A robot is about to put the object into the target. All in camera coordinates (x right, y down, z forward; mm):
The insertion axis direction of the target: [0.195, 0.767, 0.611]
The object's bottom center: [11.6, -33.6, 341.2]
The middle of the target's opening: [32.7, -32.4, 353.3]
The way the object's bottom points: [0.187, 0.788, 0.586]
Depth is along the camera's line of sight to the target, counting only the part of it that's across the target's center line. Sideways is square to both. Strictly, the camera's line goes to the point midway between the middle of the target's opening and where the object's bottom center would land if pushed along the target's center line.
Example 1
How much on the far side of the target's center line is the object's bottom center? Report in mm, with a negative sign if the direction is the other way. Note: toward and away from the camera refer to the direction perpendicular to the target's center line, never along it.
-8

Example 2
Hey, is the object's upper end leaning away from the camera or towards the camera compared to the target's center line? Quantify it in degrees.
away, 2°

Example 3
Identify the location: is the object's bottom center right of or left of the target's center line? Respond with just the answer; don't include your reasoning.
left
